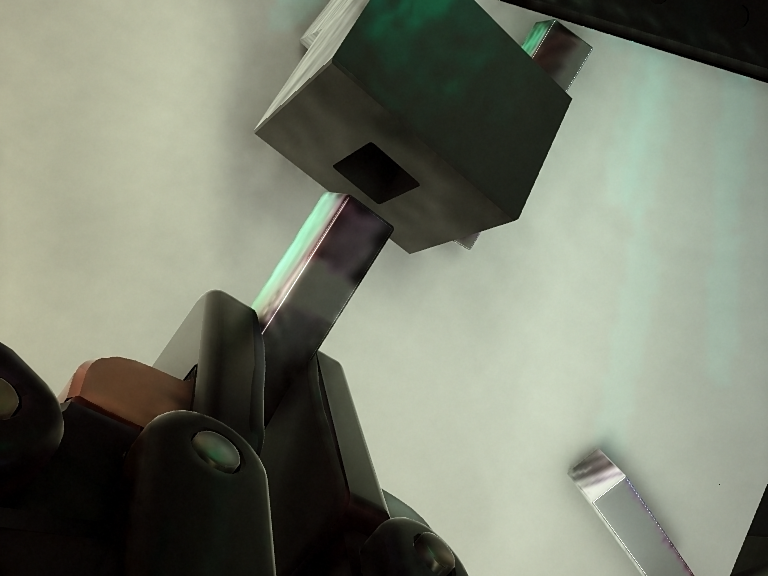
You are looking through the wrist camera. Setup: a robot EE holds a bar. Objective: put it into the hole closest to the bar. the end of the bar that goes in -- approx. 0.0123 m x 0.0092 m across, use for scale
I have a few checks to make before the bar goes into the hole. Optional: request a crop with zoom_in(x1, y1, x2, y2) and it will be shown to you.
zoom_in(190, 110, 540, 460)
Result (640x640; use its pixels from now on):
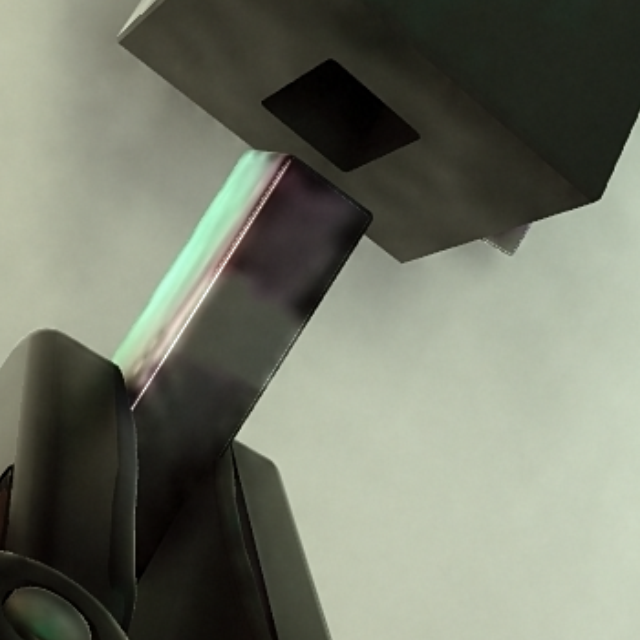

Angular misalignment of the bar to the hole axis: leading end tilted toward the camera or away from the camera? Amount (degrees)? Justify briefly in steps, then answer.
If it were straight, the bar would be seen about 63° from end-on
It's seen about 82° from end-on
Its tail end leans 82 - 63 = 19° away from the camera, so its leading end points toward the camera
Answer: toward, 19°

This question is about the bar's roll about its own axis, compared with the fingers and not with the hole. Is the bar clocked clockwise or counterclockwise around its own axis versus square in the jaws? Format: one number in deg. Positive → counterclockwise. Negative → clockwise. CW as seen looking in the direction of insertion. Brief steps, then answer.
Across its leading end, its midline runs from (266, 148) to (352, 210)
Square in the fingers, that would run from (266, 148) to (352, 210)
So it's rolled about 0°
Answer: 0

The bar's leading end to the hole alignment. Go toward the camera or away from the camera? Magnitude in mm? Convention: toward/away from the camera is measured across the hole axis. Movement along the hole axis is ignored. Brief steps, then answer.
Leading end at (310, 180), hole at (338, 119)
Gap along the axis ≈ 8.6 mm
Pushed straight in, it lands at (354, 101)
Its miss has a component of 23.2 px toward the camera
Scale that way ≈ 5.92 px/mm
Offset = 23.2 / 5.92 = 3.9 mm
Answer: away, 3.9 mm

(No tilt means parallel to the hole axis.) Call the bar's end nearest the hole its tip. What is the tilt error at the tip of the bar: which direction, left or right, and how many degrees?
Right, 3°

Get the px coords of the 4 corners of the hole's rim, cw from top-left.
(257, 103), (331, 57), (425, 136), (345, 173)

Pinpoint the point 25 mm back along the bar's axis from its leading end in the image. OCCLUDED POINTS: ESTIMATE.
(145, 435)

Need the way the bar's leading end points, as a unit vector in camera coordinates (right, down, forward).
[0.54, -0.84, 0.07]

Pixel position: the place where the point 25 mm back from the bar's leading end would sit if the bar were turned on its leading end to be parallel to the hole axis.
(164, 438)
